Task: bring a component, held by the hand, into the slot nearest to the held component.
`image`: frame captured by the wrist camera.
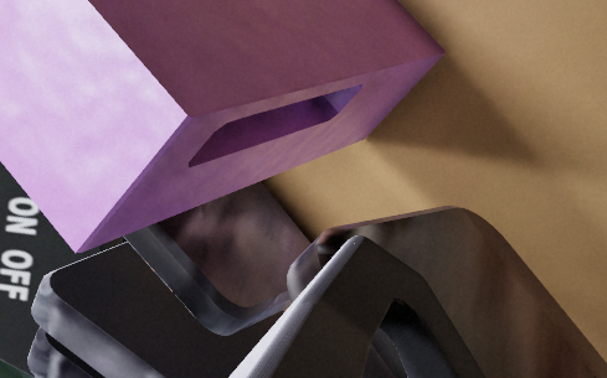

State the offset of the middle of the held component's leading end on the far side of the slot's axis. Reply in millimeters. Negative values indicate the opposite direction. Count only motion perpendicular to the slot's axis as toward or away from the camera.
-26.4

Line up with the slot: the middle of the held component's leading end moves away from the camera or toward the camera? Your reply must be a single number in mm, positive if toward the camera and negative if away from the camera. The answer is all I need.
-26.4

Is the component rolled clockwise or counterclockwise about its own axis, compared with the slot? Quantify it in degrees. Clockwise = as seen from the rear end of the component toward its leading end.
Clockwise, 1°

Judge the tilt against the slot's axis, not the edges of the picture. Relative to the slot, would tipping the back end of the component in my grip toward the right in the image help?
Yes

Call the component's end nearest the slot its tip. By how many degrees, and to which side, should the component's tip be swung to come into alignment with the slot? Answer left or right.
4 degrees, left

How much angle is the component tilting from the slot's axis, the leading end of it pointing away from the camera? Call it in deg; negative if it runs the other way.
+9

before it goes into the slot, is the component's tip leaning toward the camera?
no

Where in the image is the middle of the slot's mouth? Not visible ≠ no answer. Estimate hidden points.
(285, 121)

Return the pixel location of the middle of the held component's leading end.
(380, 228)

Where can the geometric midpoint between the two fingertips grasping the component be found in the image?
(362, 293)

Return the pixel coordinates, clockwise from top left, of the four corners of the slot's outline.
(221, 122), (366, 82), (332, 119), (182, 170)

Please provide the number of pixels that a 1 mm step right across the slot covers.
4.7

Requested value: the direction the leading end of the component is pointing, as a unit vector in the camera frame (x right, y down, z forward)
[-0.58, -0.74, 0.32]

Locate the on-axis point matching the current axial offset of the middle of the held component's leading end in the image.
(388, 237)

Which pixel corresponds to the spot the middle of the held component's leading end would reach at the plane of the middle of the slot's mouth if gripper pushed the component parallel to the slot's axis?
(262, 95)
